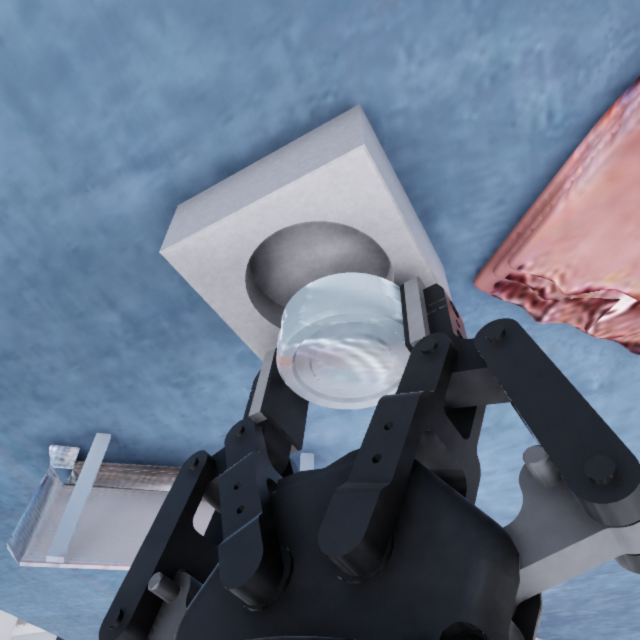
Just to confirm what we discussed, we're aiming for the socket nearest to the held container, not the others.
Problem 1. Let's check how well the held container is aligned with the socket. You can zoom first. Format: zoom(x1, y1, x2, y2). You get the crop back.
zoom(150, 120, 510, 480)
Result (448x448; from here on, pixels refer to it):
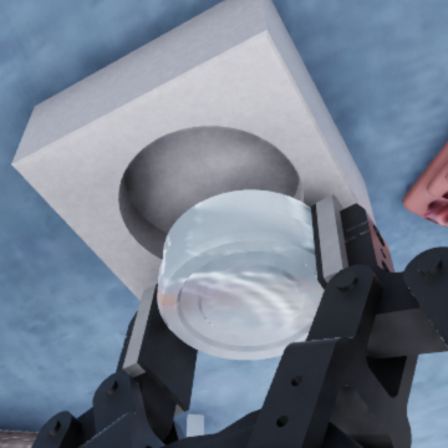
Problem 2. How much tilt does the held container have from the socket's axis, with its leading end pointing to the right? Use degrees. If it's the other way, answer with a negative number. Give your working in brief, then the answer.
Leading end at (247, 251)
20 mm back along its center line: (251, 300)
If it were straight, that would be at (249, 300)
The difference has a component of 1.8 px to the right
At about 3.54 px/mm, that's 1.8 / 3.54 = 0.5 mm
Its back end leans asin(0.5 / 20) = 1° that way, so its leading end points to the left
Final answer: -1
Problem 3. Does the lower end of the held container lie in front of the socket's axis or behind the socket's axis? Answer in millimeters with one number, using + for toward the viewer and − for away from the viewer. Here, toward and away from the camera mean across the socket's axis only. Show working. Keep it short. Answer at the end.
Leading end at (247, 251), socket at (210, 205)
Gap along the axis ≈ 2.2 mm
Pushed straight in, it lands at (246, 247)
Its miss has a component of 42.2 px away from the viewer
Scale that way ≈ 2.53 px/mm
Offset = 42.2 / 2.53 = 16.7 mm
Final answer: -16.7
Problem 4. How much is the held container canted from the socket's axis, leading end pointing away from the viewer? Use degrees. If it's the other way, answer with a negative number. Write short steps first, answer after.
If it were straight, the held container would be seen about 43° from end-on
It's seen about 44° from end-on
Its back end leans 44 - 43 = 1° away from the viewer, so its leading end points toward the viewer
Final answer: -1
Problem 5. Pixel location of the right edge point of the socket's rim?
(303, 203)
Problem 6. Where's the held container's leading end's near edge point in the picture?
(247, 186)
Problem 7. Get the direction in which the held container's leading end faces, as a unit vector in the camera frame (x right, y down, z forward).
[-0.02, -0.69, 0.73]
